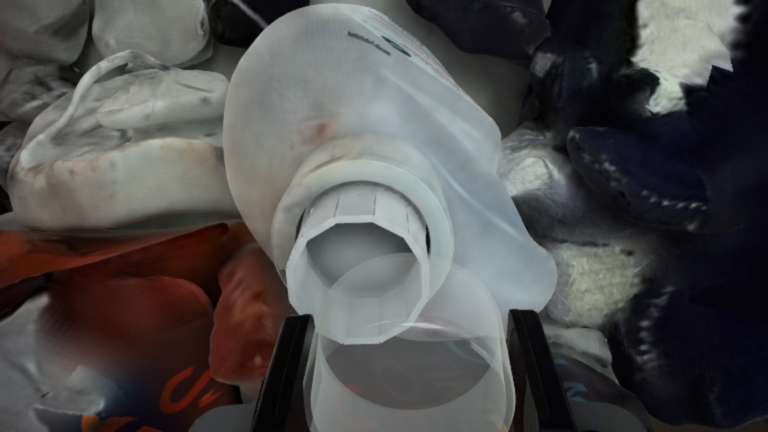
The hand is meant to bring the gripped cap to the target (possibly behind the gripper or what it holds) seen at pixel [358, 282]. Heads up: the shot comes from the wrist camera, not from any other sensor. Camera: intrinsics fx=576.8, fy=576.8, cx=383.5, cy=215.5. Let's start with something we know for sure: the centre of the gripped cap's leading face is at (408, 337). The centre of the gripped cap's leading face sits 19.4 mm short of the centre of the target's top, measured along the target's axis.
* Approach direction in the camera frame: [0.01, -0.34, 0.94]

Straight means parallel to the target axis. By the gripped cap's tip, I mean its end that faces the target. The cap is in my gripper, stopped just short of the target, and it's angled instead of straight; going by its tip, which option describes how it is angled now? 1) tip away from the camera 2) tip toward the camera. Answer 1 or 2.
2

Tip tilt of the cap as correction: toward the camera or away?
As correction, the tip should be tilted 2.3° away from the camera.

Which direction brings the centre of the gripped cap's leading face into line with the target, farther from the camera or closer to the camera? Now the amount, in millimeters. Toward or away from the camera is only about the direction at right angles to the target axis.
Closer, 4.6 mm

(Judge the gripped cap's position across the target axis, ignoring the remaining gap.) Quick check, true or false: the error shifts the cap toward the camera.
False
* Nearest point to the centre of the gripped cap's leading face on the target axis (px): (353, 319)
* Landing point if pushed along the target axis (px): (406, 299)
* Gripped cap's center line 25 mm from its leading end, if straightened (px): (412, 403)
